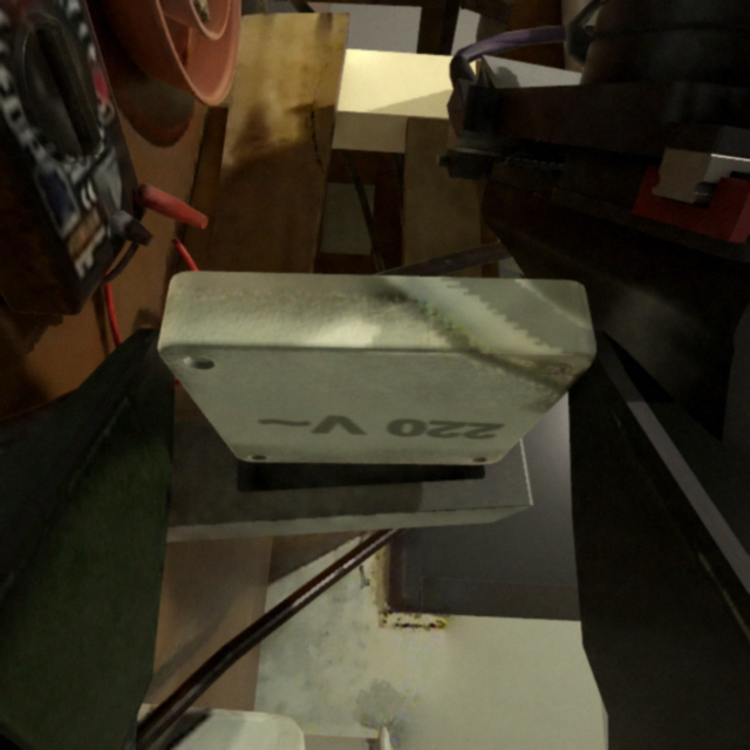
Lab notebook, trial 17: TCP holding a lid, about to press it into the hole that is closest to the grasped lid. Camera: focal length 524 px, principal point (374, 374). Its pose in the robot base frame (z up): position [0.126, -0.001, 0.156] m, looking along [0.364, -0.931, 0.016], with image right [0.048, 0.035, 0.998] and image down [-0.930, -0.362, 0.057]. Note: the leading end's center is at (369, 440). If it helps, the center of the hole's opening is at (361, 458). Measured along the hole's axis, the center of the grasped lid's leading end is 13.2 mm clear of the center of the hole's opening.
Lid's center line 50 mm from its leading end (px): (375, 377)
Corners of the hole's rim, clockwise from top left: (238, 439), (478, 427), (485, 478), (236, 492)
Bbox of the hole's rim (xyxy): [236, 427, 485, 492]
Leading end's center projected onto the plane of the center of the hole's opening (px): (368, 450)
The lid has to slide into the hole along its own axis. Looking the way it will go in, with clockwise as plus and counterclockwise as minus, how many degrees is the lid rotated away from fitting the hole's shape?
+4°
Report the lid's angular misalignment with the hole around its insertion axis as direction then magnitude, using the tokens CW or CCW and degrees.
CW 4
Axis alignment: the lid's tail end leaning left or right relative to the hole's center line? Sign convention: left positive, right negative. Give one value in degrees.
0
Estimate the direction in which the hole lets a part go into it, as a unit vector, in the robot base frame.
[0.00, -1.00, 0.00]
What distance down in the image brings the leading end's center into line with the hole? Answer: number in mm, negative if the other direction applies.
2.9
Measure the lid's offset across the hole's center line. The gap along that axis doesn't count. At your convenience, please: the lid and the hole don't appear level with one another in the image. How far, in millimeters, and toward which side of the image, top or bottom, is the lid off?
Toward the top, 2.9 mm
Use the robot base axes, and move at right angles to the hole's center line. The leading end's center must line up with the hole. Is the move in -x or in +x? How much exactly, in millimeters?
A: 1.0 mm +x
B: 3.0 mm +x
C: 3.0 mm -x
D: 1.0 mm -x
C
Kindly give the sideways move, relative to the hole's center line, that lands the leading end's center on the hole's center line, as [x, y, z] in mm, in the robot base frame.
[-3.0, 0.0, -2.1]
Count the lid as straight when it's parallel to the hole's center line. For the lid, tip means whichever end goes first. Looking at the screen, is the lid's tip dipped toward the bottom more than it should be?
Yes
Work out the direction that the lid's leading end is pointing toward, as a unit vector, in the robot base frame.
[-0.05, -1.00, 0.00]
